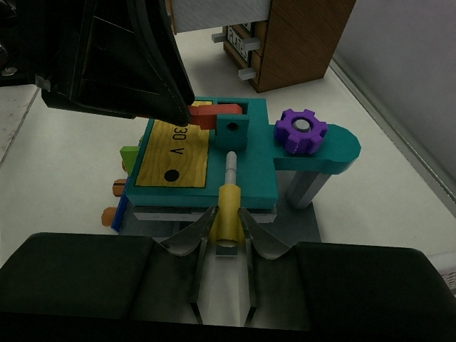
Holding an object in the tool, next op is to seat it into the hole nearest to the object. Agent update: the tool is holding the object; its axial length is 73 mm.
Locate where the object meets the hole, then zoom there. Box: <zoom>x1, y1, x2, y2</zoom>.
<zoom>170, 100, 270, 200</zoom>
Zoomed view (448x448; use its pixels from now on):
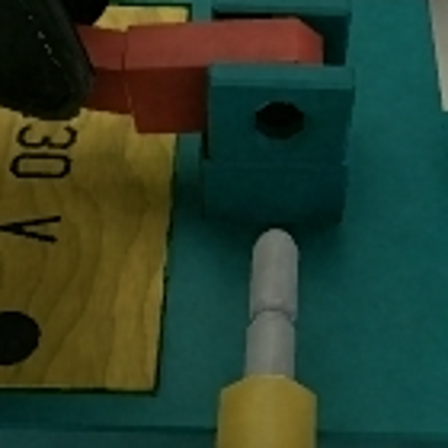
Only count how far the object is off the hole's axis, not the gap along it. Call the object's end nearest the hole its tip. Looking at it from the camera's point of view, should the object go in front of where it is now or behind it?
front
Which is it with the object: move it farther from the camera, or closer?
Move it closer to the camera, 2.1 mm.
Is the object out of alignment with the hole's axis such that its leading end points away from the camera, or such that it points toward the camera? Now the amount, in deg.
1 deg away
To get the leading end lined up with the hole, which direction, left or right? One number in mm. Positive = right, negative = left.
0.1
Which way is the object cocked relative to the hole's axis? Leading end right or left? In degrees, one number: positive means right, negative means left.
1
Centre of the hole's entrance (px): (279, 125)
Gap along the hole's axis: 26.5 mm
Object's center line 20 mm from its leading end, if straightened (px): (274, 329)
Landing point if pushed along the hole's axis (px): (279, 133)
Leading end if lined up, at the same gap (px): (277, 230)
